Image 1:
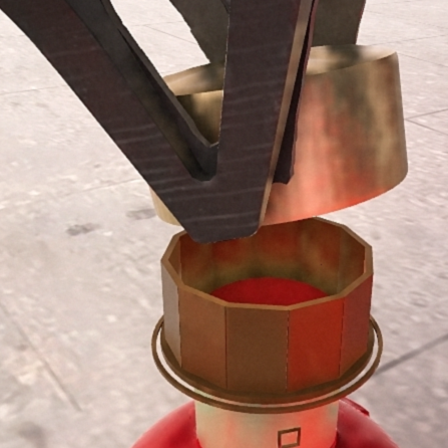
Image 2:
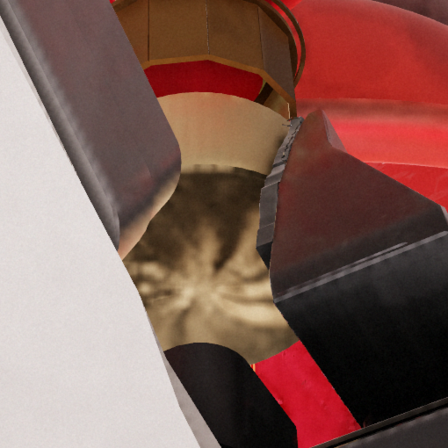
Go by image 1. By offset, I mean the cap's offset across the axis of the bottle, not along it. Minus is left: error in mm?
2.3 mm
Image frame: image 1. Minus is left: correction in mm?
-2.3 mm
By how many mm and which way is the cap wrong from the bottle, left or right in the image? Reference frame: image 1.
2.3 mm right
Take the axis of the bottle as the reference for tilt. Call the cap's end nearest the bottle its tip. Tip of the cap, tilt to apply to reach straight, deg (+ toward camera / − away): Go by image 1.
-8.9°
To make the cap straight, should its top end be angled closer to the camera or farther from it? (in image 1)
It should be angled closer to the camera.
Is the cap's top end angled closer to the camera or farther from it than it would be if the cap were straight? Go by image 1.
It's angled farther from the camera.
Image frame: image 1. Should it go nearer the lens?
No
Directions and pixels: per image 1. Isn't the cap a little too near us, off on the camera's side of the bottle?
Yes
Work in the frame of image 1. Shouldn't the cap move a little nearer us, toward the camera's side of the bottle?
No
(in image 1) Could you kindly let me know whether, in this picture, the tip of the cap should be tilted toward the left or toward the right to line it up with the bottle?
The tip should be tilted toward the left.
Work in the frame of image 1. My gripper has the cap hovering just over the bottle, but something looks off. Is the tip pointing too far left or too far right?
Too far right.
